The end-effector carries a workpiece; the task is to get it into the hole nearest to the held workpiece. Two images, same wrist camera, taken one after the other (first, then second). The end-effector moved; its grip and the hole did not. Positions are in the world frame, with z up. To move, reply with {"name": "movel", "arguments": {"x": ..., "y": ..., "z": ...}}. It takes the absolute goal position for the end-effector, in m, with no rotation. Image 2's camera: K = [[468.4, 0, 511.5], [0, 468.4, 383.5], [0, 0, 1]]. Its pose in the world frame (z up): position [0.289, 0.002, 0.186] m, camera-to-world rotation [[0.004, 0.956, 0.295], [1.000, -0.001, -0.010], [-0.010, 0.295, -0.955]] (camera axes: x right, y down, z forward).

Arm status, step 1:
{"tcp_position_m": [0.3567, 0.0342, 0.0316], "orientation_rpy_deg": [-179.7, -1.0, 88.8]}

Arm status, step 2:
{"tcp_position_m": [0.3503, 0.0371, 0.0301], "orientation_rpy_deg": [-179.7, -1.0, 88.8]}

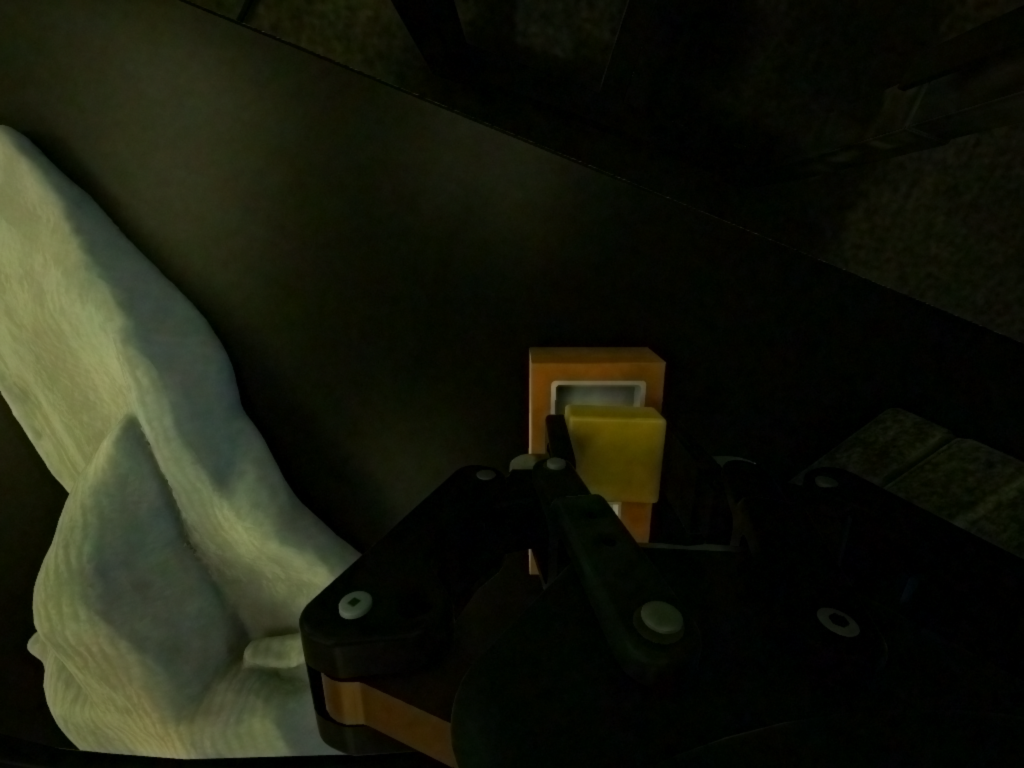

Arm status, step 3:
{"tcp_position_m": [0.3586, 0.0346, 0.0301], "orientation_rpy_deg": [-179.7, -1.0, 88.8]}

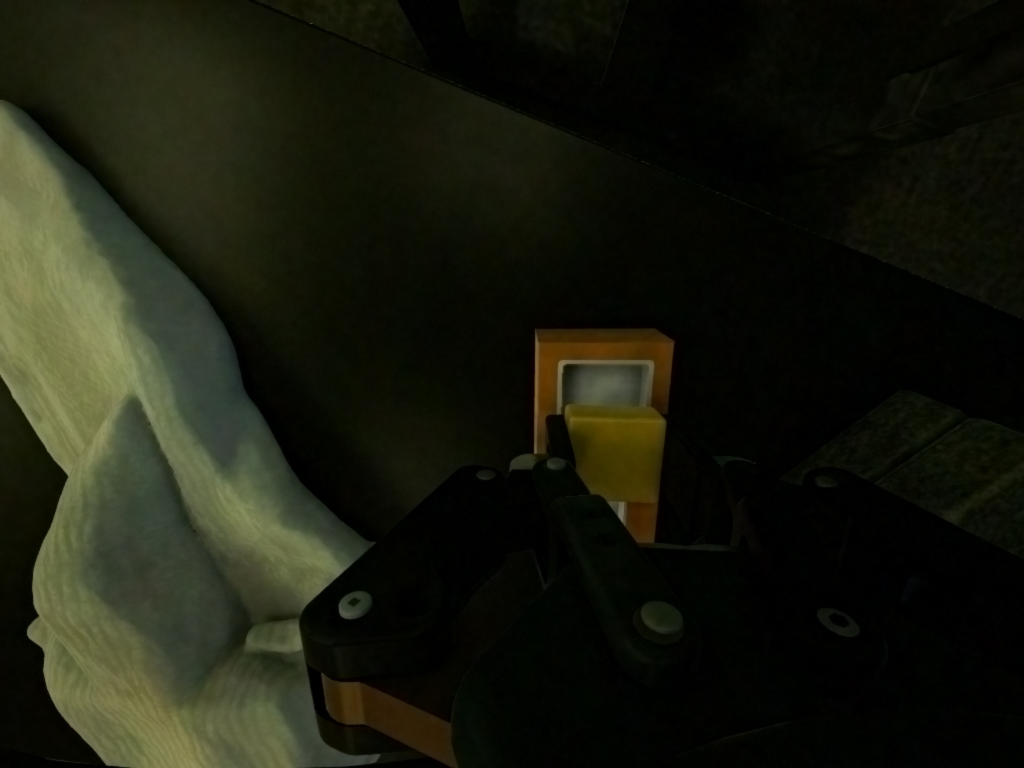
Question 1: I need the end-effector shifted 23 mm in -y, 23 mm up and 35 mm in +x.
{"name": "movel", "arguments": {"x": 0.3936, "y": 0.0116, "z": 0.0531}}
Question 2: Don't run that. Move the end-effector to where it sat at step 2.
{"name": "movel", "arguments": {"x": 0.3503, "y": 0.0371, "z": 0.0301}}
